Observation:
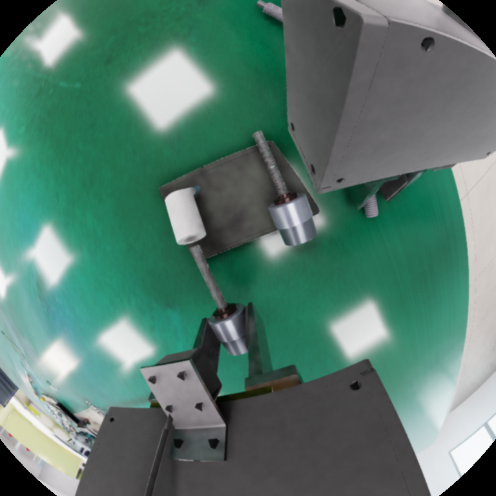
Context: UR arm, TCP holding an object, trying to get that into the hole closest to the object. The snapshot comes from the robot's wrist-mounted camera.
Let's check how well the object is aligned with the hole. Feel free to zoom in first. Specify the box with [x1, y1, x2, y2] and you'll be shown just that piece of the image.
[140, 210, 240, 310]
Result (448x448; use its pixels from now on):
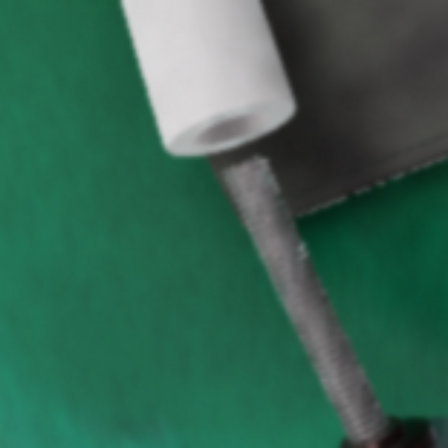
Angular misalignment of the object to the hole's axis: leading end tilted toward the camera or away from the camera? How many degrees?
toward, 14 degrees
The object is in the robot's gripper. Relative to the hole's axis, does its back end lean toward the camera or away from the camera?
away
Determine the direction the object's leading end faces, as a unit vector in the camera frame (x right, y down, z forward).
[-0.39, -0.91, -0.12]
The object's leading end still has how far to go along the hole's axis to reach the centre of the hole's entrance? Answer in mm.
6 mm
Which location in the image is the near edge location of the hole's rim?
[228, 119]
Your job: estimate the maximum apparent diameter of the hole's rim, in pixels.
79 px
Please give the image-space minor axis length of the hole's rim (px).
21 px
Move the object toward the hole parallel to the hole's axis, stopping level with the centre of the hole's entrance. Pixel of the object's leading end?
[231, 129]
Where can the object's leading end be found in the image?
[242, 162]
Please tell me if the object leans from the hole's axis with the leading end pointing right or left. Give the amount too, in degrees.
left, 5 degrees
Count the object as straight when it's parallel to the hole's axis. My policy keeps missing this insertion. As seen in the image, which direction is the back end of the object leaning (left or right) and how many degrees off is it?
Right, 5 degrees
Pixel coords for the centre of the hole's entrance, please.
[231, 129]
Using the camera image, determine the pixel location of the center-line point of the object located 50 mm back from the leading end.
[363, 421]
